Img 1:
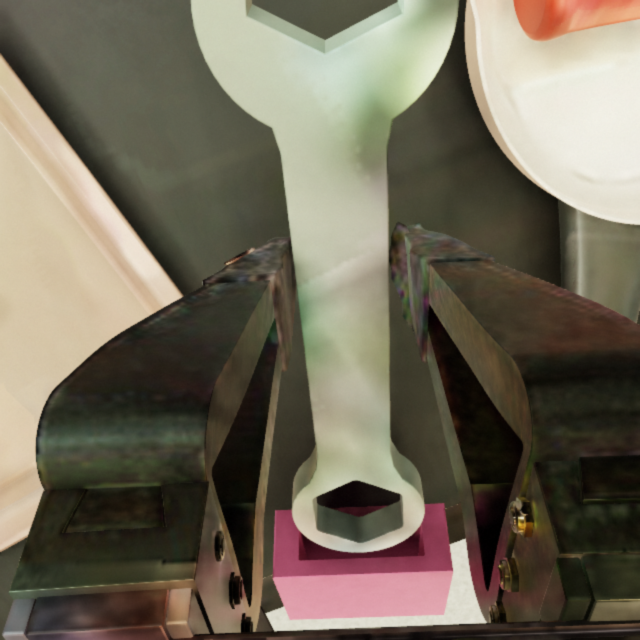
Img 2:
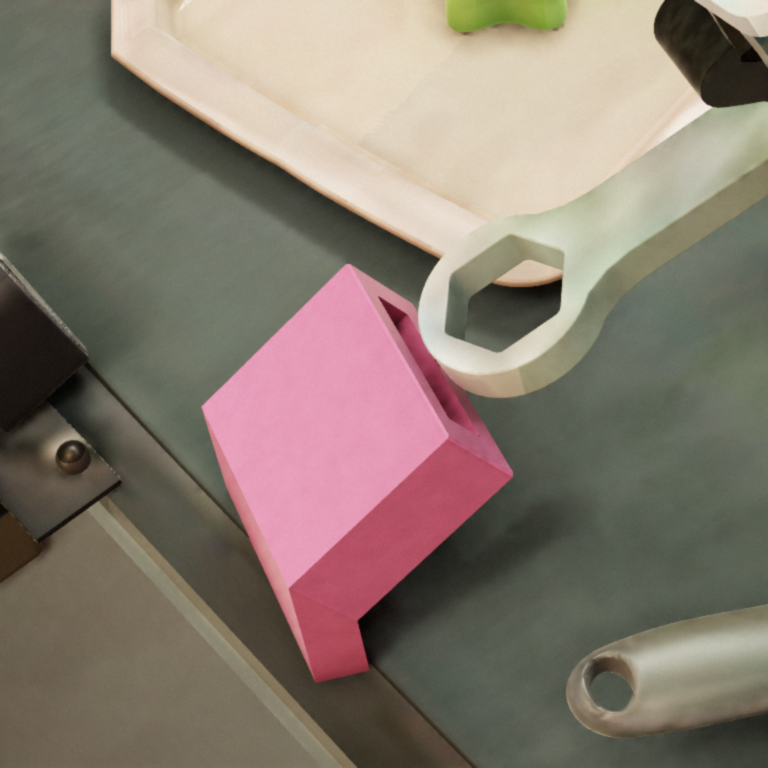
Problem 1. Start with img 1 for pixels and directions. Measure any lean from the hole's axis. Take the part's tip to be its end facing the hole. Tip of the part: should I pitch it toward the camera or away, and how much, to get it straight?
Away, 14°

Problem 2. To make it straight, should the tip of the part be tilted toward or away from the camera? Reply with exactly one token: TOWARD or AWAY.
AWAY
